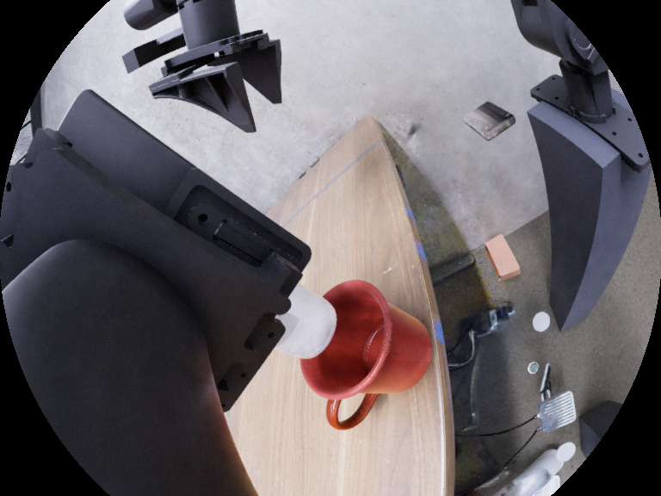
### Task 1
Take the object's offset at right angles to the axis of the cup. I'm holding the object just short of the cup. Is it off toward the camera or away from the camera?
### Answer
It's off away from the camera.
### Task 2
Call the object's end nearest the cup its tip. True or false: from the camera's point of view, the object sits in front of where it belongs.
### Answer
False
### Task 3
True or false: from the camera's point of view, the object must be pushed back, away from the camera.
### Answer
False
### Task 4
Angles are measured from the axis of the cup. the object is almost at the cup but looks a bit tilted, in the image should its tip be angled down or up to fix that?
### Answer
its tip should be angled up.
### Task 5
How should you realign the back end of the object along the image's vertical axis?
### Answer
Tilt it down
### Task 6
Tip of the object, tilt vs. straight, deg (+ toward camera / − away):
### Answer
6°
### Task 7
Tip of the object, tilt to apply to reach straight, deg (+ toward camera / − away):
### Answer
-6°
